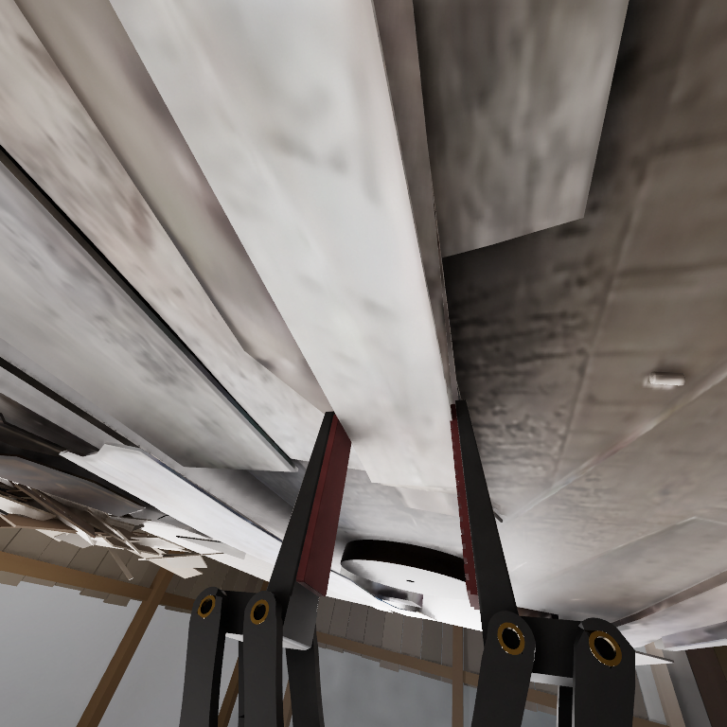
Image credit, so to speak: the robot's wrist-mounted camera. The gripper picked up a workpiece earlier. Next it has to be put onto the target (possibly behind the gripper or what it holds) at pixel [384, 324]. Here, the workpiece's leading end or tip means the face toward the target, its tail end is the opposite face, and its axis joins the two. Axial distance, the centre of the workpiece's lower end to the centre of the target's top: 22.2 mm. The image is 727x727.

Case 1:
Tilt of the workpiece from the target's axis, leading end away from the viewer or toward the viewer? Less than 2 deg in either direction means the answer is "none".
none
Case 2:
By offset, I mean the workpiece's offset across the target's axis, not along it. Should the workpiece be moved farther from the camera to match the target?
Yes
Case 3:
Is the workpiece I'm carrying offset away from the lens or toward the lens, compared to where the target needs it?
It's offset toward the lens.
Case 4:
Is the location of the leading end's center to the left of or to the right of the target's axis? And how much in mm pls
left, 6.0 mm
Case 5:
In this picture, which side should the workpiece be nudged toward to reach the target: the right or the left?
It should be nudged toward the right.
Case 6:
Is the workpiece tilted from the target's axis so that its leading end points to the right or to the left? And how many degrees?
right, 1 deg
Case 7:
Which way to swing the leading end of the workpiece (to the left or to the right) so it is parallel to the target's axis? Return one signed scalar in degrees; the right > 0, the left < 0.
-1
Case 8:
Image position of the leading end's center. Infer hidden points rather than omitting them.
[364, 341]
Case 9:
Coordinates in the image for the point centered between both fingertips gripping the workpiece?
[396, 420]
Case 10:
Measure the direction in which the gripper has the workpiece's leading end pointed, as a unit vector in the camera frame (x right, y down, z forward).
[0.21, -0.72, 0.66]
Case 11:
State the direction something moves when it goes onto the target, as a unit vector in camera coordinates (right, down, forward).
[0.20, -0.74, 0.64]
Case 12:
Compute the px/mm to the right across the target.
2.3
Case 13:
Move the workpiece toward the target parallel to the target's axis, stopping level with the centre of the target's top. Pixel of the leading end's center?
[374, 303]
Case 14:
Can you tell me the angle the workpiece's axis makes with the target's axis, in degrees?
2 deg
